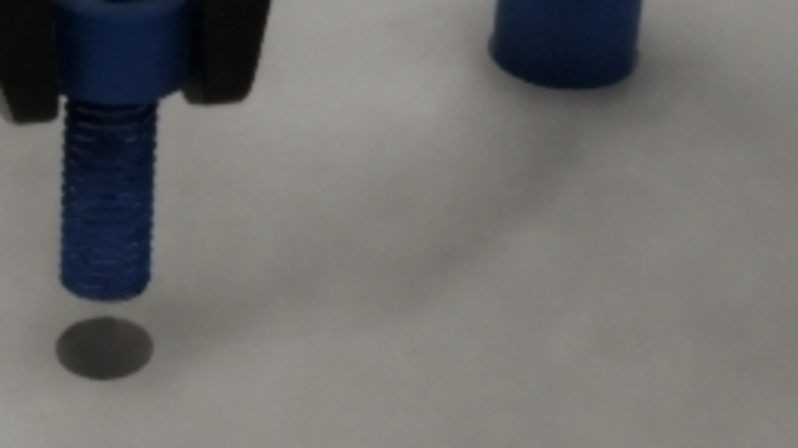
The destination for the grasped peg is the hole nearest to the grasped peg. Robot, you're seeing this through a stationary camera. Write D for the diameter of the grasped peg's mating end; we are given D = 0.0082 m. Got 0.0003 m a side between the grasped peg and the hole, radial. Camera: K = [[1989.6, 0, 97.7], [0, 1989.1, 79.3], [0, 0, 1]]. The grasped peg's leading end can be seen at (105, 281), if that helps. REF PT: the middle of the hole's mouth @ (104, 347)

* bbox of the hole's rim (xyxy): [56, 316, 151, 378]
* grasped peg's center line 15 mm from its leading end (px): (110, 132)
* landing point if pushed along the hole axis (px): (107, 359)
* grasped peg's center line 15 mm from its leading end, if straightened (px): (100, 142)
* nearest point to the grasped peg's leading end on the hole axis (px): (101, 269)
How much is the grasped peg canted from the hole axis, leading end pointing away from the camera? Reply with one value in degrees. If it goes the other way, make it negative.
-6
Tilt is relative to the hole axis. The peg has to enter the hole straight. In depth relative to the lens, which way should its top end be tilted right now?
Toward the lens
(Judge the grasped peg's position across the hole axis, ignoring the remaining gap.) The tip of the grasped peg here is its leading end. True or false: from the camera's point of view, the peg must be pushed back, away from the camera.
True
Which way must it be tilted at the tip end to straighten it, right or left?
right
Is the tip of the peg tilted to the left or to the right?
The tip is tilted to the left.
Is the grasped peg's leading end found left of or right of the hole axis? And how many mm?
0.2 mm right
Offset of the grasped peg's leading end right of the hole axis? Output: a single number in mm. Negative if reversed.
0.2
